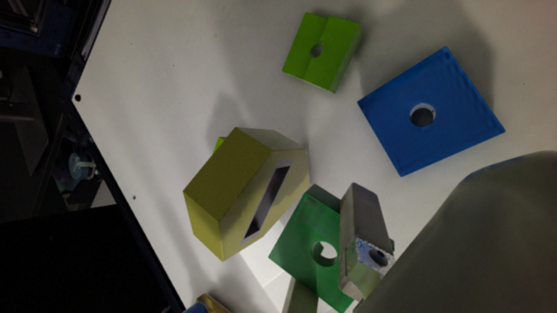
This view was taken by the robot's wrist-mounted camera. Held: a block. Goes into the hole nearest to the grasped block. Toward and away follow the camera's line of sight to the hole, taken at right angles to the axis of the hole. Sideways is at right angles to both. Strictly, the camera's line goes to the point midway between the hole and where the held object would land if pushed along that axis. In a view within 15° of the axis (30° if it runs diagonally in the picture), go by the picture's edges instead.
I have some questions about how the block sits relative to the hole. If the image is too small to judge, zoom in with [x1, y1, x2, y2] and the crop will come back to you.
[220, 130, 390, 300]
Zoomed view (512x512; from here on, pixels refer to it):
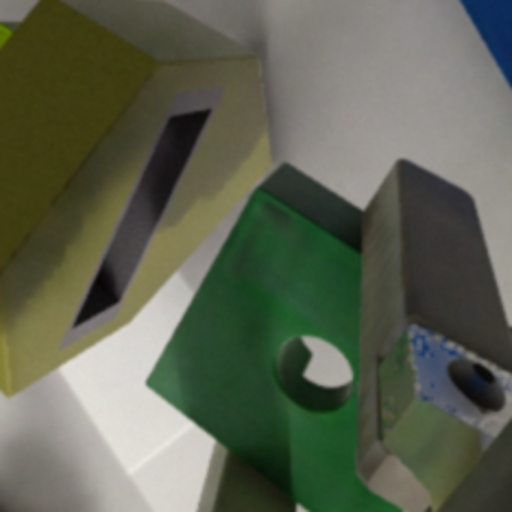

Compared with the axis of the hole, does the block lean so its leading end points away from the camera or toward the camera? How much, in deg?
toward, 7.5 deg

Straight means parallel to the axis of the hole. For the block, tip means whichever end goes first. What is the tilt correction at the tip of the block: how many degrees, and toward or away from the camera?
7.5° away from the camera

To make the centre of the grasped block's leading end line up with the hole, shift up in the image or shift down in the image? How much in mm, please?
0 mm

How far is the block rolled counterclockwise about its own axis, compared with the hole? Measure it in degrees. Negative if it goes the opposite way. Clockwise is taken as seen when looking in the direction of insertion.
3.2

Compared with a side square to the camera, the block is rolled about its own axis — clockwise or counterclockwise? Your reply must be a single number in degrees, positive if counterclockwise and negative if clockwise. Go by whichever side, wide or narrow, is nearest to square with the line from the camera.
31.7
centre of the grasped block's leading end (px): [213, 273]
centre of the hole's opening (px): [142, 218]
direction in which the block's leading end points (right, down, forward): [-0.81, -0.51, 0.28]
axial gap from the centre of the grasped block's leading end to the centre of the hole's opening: 22 mm
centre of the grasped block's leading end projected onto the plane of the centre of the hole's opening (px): [141, 219]
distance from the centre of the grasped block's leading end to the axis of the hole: 0 mm
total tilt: 7.6 deg
